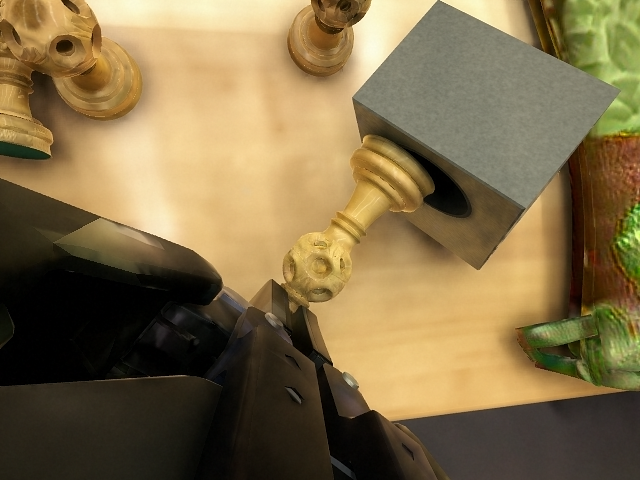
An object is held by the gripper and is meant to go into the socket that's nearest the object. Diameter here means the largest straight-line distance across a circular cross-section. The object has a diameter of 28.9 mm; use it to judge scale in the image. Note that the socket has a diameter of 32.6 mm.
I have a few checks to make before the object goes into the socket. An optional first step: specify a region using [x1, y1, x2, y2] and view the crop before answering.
[220, 50, 500, 330]
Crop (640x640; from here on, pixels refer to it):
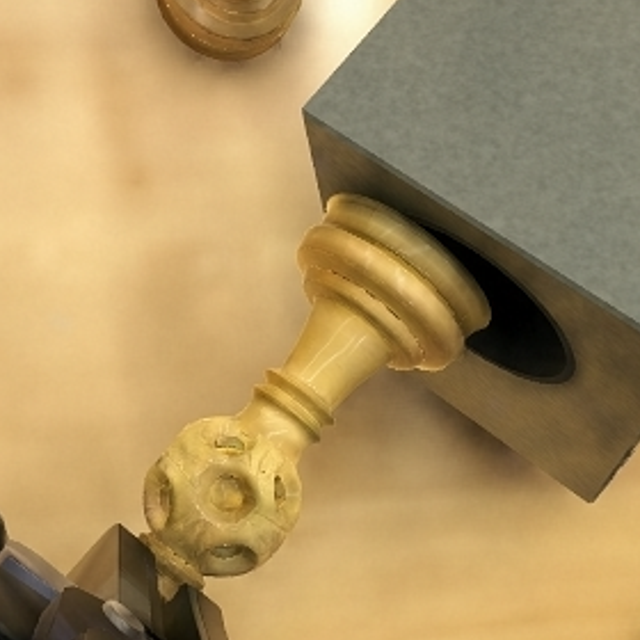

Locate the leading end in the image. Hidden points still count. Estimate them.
[406, 264]

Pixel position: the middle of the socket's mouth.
[467, 301]

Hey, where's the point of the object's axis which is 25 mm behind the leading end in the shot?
[298, 397]

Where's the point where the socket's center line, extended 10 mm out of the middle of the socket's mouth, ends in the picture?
[422, 354]

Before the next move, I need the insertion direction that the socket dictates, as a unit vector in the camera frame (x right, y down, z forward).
[0.65, -0.76, 0.08]

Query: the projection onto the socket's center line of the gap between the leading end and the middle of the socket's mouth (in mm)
0.9 mm

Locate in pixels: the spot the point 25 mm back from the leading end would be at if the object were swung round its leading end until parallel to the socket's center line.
[294, 395]

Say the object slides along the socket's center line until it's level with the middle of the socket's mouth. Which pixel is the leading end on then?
[410, 259]

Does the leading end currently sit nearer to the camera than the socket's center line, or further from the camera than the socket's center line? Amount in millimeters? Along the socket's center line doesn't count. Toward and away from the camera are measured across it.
further, 1.3 mm

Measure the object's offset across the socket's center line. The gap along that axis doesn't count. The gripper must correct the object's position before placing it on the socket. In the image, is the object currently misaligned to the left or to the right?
To the left

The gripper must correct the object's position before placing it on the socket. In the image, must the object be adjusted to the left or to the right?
To the right

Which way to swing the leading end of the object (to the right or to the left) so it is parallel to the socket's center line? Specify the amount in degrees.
right, 1°

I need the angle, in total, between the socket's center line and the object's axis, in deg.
2°
